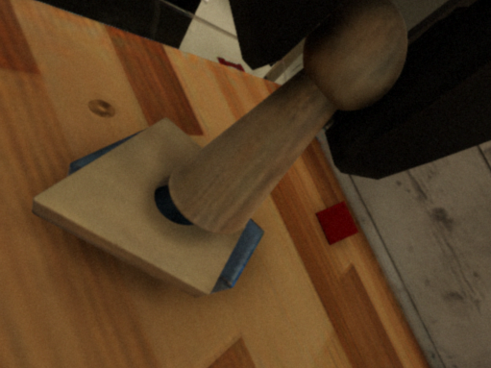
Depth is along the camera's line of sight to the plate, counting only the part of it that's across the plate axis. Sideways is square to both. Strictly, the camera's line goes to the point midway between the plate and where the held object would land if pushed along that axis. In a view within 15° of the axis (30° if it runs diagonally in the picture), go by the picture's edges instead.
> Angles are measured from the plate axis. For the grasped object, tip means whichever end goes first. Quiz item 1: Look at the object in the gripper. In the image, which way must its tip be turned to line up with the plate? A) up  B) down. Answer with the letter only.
A
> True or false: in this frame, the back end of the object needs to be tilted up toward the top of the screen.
False
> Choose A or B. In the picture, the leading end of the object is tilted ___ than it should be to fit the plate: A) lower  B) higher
A
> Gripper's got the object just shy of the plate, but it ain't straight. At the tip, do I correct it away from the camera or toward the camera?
Away
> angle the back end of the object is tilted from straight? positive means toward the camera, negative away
-14°
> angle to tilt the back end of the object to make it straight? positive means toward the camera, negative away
+14°
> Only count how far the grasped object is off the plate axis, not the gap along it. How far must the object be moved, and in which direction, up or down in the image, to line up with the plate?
5.1 mm up
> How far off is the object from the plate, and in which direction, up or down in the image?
5.1 mm down
